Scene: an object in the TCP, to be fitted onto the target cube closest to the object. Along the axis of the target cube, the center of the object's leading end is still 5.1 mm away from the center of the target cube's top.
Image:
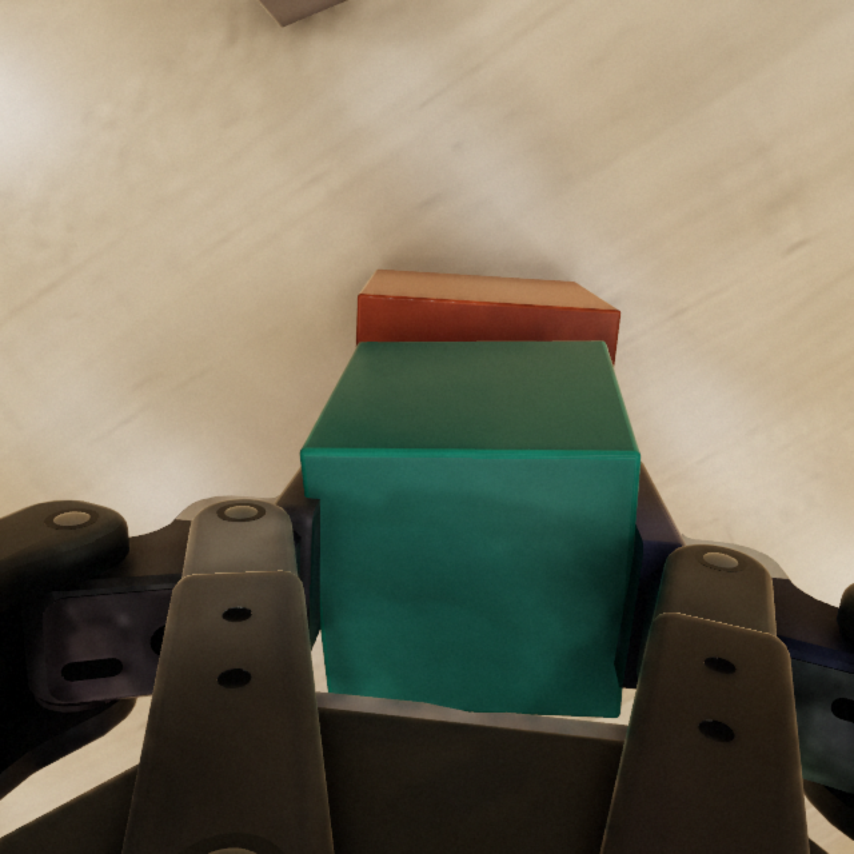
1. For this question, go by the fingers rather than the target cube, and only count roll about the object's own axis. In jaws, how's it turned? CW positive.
-5°
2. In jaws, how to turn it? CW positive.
+5°
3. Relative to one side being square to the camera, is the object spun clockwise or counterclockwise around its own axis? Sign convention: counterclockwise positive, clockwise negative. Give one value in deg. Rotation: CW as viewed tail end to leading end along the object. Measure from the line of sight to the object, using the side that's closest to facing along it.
4
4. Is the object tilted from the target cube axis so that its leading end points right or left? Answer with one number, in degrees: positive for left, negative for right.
-7
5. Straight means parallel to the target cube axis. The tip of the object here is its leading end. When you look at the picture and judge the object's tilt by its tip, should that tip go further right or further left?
The tip should go further left.
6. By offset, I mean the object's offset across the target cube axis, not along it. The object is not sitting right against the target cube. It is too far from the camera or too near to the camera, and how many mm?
Too far from the camera, by 2.7 mm.
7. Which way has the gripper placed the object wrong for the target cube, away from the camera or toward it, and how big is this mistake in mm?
Away from the camera, 2.7 mm.
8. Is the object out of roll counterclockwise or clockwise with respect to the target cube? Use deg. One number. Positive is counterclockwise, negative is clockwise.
5
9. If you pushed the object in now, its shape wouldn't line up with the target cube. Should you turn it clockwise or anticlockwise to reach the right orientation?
Turn it clockwise.
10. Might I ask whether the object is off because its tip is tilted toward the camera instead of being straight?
Yes
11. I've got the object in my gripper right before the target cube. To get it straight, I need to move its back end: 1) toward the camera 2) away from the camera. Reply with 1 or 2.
1
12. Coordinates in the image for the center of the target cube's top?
(479, 430)
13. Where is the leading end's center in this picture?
(481, 451)
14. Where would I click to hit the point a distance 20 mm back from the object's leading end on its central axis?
(477, 504)
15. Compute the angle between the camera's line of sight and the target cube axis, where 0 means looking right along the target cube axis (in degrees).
17
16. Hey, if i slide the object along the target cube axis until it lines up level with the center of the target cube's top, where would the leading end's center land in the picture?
(480, 443)
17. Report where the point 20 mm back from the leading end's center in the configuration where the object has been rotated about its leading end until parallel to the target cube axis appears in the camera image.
(488, 488)
